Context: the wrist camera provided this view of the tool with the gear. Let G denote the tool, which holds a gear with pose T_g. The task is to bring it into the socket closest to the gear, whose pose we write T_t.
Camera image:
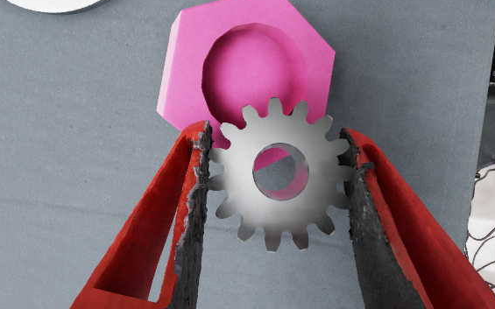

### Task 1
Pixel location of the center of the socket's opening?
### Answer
(258, 81)

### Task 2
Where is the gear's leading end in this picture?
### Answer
(274, 168)

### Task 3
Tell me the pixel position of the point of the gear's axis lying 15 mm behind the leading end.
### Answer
(277, 170)

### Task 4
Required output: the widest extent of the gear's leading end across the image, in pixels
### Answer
121

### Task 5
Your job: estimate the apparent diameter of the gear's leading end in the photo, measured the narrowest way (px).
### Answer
117

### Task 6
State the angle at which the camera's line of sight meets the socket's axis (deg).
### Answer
23

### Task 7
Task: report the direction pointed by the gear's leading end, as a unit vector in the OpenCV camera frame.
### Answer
[0.01, 0.20, 0.98]

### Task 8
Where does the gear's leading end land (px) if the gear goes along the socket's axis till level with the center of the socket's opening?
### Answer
(257, 158)

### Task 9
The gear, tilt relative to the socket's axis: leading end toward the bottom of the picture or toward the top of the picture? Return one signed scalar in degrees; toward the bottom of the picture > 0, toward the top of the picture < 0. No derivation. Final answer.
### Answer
7

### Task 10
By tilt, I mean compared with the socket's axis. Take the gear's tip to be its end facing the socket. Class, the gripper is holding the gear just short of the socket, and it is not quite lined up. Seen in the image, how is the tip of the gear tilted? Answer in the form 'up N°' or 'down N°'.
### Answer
down 7°

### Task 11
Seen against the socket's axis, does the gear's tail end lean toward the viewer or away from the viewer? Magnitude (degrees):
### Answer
25° toward

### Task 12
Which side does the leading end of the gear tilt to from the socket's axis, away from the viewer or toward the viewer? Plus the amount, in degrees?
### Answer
25° away

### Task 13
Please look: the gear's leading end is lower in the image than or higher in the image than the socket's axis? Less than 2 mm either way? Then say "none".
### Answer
Lower

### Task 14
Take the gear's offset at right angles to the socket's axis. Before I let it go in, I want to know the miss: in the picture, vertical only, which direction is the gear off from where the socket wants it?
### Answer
Down

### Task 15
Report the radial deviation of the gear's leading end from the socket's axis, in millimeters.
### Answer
31.9
